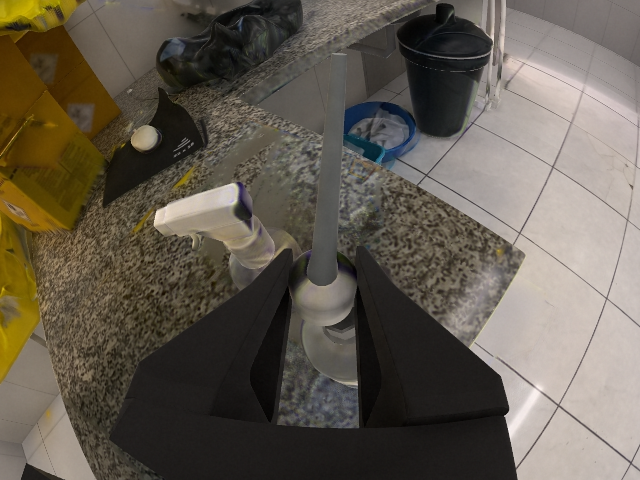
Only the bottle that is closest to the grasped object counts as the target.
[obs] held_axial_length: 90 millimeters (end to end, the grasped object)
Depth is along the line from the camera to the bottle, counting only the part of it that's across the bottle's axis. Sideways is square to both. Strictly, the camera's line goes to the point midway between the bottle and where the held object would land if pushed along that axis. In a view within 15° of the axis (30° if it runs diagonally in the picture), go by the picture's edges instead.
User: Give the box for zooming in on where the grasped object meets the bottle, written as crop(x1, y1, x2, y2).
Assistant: crop(230, 170, 420, 360)
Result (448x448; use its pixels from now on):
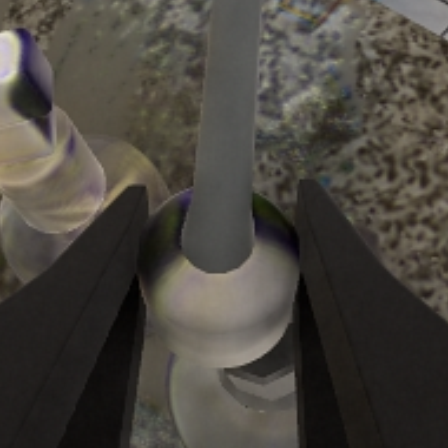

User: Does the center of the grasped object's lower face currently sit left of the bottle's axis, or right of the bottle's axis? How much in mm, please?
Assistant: Left, 3.6 mm

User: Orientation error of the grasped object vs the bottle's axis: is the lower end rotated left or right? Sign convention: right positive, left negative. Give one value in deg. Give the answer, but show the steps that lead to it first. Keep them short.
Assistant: Lower end at (220, 298)
50 mm back along its center line: (213, 135)
If it were straight, that would be at (136, 147)
The difference has a component of 74.3 px right
At about 8.92 px/mm, that's 74.3 / 8.92 = 8.3 mm
Its tail end leans asin(8.3 / 50) = 10° that way, so its lower end points left
=> -10

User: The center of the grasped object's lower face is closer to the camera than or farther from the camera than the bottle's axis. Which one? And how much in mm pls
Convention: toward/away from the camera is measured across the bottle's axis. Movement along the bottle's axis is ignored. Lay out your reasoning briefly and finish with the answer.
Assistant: Lower end at (220, 298), bottle at (261, 334)
Gap along the axis ≈ 16.9 mm
Pushed straight on, it lands at (236, 327)
Its miss has a component of 17.1 px farther from the camera
Scale that way ≈ 4.87 px/mm
Offset = 17.1 / 4.87 = 3.5 mm
=> Farther, 3.5 mm

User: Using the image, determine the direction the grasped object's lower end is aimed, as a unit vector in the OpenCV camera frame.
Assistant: [0.02, 0.53, 0.85]

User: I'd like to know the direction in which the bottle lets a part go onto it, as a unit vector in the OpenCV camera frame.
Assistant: [0.20, 0.50, 0.84]

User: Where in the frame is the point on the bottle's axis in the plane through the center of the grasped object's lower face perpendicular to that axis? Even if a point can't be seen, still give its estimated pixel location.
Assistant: (247, 305)

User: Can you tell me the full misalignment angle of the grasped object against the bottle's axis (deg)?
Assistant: 10°
